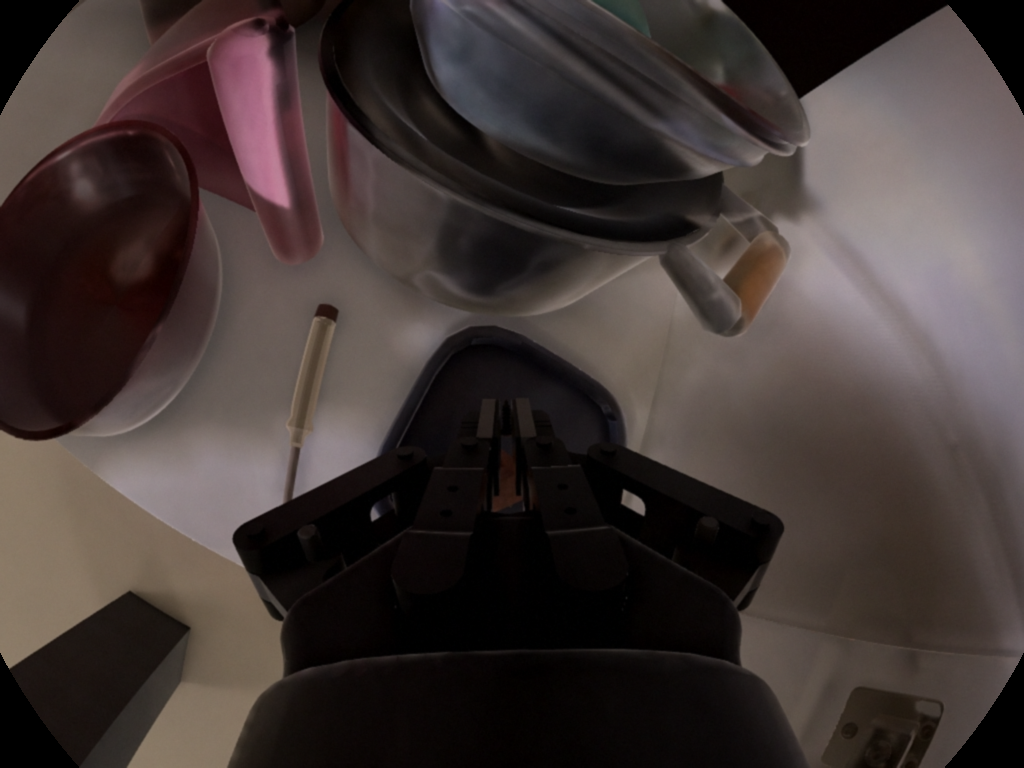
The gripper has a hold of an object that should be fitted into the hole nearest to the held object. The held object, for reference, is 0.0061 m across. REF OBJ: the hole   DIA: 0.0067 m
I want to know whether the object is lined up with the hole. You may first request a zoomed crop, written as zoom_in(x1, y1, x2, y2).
zoom_in(420, 380, 550, 510)
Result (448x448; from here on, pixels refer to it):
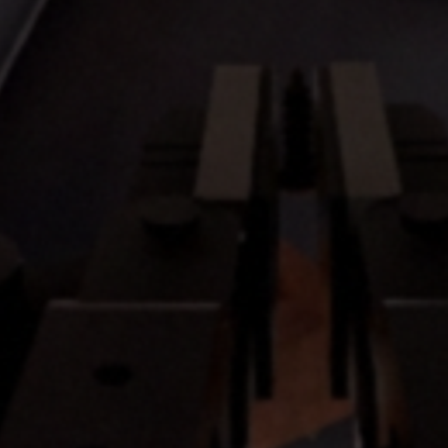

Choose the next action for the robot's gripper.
Tilt the object's back end 15° closer to the camera, pivoting on its leading end. Shift the object 3.2 mm left and 2.7 mm farther from the camera. Then slide it straight in.
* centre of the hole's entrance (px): (273, 285)
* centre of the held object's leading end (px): (298, 189)
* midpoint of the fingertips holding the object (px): (296, 167)
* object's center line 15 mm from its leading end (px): (296, 64)
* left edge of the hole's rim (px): (245, 285)
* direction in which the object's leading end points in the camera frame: [0.01, 0.99, 0.15]
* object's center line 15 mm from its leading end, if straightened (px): (298, 75)
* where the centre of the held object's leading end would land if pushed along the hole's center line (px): (298, 298)
